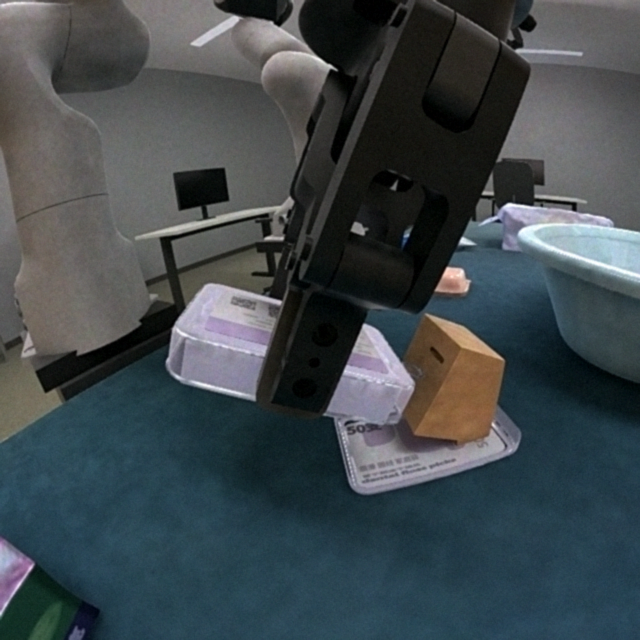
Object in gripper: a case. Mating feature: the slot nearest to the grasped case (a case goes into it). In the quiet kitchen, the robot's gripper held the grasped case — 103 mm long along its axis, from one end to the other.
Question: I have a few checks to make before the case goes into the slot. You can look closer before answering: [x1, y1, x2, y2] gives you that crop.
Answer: [330, 290, 470, 430]
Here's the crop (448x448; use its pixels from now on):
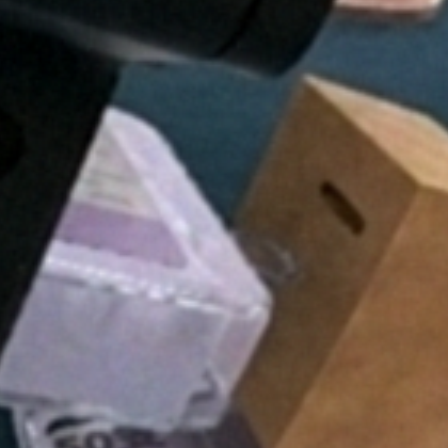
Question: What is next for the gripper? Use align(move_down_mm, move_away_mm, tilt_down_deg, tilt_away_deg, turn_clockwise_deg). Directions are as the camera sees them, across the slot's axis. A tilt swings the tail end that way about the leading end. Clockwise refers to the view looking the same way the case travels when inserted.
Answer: align(-9.3, -4.0, -1, -1, 0)
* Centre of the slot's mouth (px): [341, 207]
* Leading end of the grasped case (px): [299, 265]
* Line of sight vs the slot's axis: 55°
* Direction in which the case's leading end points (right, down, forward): [0.94, 0.25, 0.22]
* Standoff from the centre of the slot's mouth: 1.8 mm
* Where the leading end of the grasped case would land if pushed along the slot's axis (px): [309, 268]
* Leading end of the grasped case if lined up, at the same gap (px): [331, 204]
